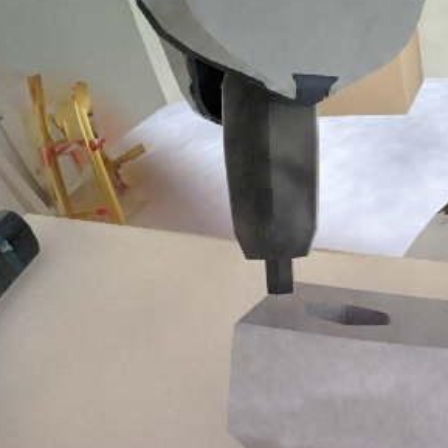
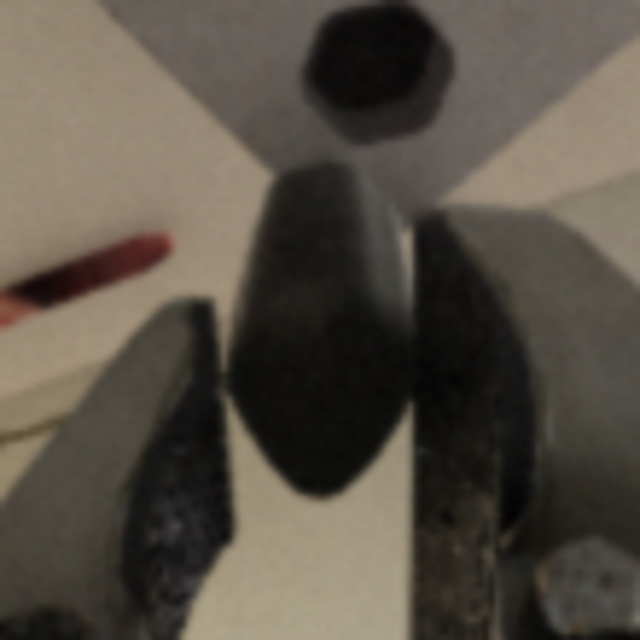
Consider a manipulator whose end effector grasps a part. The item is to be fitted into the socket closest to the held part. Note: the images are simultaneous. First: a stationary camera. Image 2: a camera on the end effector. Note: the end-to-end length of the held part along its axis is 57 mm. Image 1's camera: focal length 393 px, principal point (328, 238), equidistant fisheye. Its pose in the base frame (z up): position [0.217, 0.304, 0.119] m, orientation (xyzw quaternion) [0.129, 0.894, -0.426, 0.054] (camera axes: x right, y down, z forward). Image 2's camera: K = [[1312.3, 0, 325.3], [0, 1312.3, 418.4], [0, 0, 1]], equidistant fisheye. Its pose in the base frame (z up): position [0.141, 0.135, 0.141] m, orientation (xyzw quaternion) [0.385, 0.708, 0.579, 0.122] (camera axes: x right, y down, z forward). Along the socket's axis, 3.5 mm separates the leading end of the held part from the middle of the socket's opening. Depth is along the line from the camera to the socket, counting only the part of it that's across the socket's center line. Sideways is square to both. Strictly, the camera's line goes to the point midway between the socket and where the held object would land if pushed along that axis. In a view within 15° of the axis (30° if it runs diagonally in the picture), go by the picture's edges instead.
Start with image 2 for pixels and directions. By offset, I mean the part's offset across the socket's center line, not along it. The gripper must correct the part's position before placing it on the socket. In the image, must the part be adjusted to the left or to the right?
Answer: To the right
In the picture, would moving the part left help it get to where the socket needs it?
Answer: No
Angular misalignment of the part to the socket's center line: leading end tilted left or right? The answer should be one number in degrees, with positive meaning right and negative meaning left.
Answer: 8
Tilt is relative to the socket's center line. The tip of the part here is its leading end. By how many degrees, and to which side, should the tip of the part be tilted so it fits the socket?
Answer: 8° to the left
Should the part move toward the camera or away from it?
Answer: toward
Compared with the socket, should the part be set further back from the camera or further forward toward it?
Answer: Further forward
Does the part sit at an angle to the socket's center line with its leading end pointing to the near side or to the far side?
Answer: near side
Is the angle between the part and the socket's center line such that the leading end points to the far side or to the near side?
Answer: near side
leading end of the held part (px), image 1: (281, 291)
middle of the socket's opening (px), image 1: (347, 313)
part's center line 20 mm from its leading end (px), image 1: (274, 187)
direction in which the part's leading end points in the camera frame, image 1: [0.05, 1.00, 0.07]
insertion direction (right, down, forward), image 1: [-0.13, 0.99, 0.03]
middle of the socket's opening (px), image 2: (378, 73)
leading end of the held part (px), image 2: (325, 177)
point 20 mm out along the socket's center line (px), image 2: (402, 119)
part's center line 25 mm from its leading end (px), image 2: (323, 287)
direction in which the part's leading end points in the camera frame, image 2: [0.01, -0.62, 0.78]
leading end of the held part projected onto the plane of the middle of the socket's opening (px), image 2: (322, 168)
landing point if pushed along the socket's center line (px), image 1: (279, 309)
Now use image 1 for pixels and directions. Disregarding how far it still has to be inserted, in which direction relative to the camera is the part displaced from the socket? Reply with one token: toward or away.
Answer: toward
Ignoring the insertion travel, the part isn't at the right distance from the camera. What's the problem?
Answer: It's too close to the camera.
